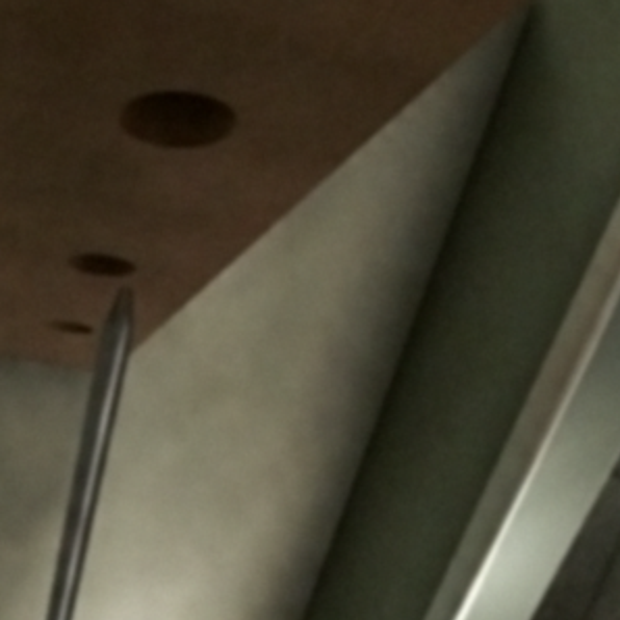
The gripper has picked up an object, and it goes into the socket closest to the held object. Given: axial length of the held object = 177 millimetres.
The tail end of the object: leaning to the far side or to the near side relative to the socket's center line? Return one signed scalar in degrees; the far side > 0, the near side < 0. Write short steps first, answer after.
If it were straight, the object would be seen about 79° from end-on
It's seen about 90° from end-on
Its tail end leans 90 - 79 = 11° to the far side, so its leading end points to the near side
Answer: 11

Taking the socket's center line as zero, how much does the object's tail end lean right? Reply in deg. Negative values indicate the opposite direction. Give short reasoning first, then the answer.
Leading end at [126, 286]
30 mm back along its center line: [75, 536]
If it were straight, that would be at [66, 540]
The difference has a component of 8.6 px right
At about 6.38 px/mm, that's 8.6 / 6.38 = 1.3 mm
Its tail end leans asin(1.3 / 30) = 2° that way, so its leading end points left
Answer: 2

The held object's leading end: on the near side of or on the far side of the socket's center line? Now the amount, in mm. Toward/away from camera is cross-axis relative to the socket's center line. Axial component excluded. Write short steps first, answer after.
Leading end at [126, 286], socket at [101, 265]
Gap along the axis ≈ 2.3 mm
Pushed straight in, it lands at [132, 263]
Its miss has a component of 6.1 px to the near side
Scale that way ≈ 2.23 px/mm
Offset = 6.1 / 2.23 = 2.7 mm
Answer: near side, 2.7 mm

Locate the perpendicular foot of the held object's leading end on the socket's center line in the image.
[96, 288]
